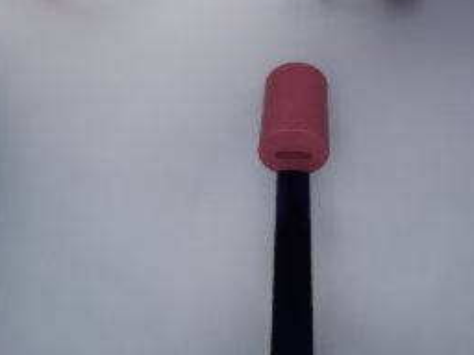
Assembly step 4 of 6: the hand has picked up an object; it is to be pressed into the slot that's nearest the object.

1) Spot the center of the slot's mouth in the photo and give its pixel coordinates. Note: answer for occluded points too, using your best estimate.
(293, 155)
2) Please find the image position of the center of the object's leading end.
(293, 171)
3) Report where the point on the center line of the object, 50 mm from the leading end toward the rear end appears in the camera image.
(293, 330)
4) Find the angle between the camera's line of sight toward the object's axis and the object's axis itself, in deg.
52°
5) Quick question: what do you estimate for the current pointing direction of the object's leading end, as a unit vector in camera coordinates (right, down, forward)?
[0.02, -0.81, 0.58]
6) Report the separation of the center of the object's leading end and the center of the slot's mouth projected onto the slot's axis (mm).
5 mm
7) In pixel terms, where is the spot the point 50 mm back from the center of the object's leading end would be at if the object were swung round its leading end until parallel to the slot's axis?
(286, 331)
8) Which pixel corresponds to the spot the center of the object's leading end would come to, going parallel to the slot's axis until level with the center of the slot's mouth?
(293, 160)
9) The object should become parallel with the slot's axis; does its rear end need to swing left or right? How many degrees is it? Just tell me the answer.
left, 2°
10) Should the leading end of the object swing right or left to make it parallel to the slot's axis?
right
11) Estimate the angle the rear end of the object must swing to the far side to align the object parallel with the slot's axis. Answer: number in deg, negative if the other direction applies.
1
